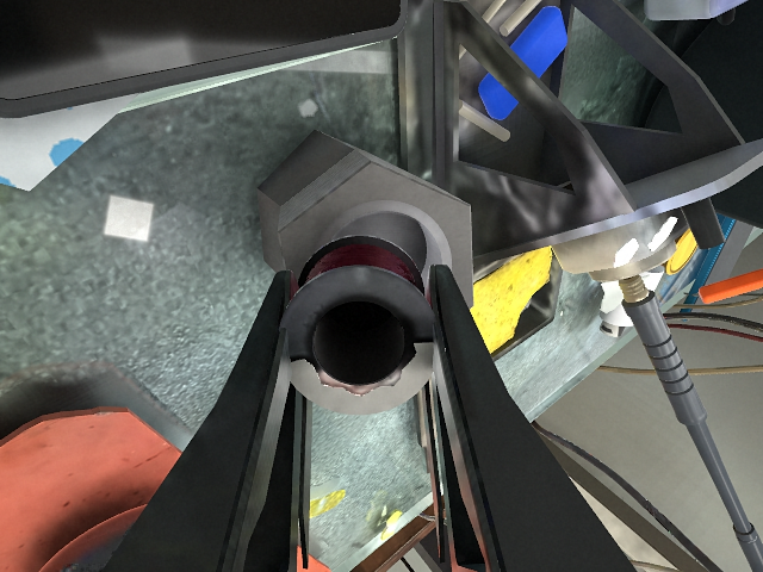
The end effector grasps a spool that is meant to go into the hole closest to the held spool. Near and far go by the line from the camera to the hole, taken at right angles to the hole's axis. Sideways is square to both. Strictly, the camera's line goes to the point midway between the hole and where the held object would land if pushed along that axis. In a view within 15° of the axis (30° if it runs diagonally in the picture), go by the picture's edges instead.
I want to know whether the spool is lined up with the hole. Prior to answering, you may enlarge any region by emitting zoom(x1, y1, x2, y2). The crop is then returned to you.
zoom(250, 130, 530, 410)
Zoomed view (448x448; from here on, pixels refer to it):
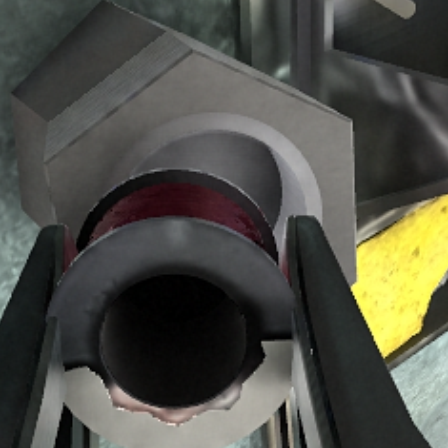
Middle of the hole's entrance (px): (211, 227)
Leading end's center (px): (176, 266)
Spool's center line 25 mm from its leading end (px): (174, 339)
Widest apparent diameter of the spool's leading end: 204 px
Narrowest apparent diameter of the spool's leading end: 190 px
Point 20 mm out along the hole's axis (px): (236, 273)

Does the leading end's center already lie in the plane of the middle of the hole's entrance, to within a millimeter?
No
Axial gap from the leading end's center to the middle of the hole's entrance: 9.4 mm
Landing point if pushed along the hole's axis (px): (169, 245)

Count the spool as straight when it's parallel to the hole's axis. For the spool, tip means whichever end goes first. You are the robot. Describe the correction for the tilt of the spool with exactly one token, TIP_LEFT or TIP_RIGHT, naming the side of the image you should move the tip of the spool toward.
TIP_LEFT

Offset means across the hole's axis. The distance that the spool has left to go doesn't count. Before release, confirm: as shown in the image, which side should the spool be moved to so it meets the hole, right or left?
Right

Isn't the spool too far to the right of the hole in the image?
No

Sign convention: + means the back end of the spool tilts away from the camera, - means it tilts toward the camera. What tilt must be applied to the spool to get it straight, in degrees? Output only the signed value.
+4

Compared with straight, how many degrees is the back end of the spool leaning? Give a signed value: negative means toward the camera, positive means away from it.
-4°
